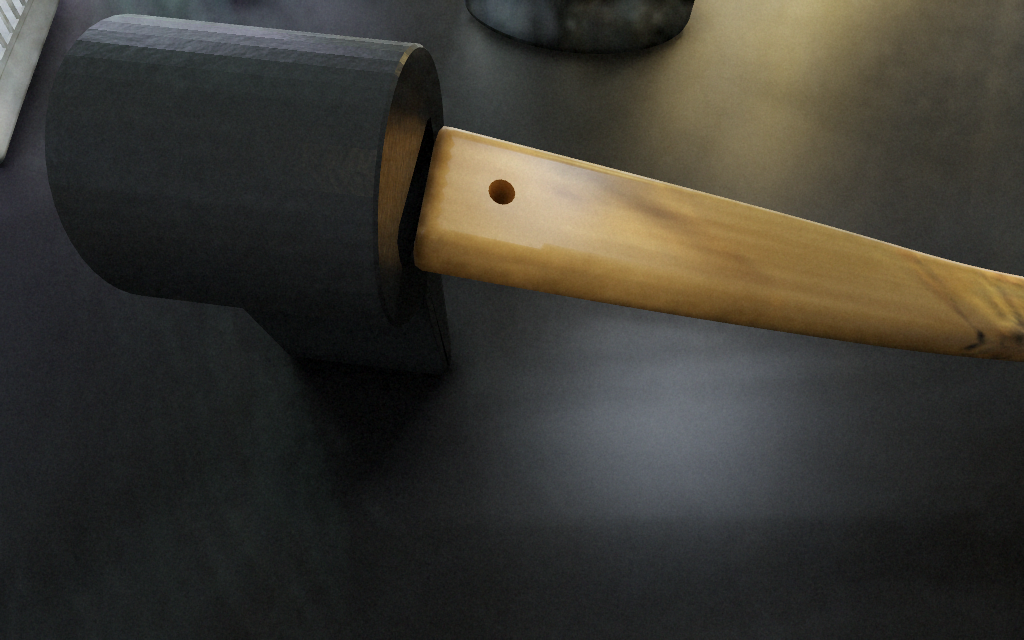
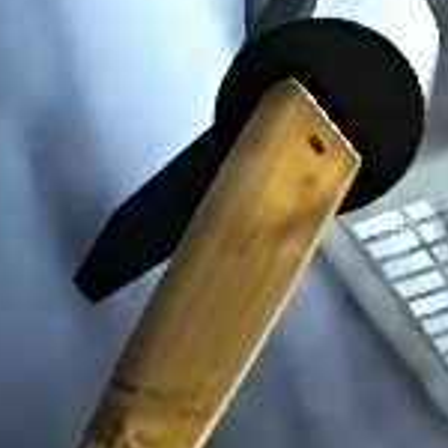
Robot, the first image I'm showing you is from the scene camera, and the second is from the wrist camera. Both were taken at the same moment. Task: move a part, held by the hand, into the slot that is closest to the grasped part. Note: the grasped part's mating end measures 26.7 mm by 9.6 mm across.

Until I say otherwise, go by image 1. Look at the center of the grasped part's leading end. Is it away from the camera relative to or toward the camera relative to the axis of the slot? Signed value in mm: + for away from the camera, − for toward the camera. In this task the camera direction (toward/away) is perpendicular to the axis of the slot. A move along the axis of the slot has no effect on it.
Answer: 0.0

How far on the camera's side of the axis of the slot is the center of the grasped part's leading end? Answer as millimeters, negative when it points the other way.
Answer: 0.0

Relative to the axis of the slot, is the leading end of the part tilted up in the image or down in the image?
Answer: Up

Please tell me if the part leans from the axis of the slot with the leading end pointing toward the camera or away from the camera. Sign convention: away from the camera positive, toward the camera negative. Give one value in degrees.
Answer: -9.4
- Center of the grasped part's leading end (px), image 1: (424, 194)
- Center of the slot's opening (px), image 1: (417, 193)
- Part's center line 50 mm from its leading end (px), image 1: (696, 247)
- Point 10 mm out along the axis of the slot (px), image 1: (475, 200)
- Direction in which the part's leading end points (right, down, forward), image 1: [-0.98, -0.16, -0.13]
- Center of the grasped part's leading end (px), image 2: (315, 124)
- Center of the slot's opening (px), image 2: (315, 122)
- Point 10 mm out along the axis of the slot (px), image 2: (309, 139)
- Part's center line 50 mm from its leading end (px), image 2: (251, 247)
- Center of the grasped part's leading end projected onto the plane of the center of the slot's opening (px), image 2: (315, 122)
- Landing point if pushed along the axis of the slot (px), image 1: (417, 193)

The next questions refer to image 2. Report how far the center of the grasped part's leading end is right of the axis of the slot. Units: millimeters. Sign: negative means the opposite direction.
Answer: 0.0
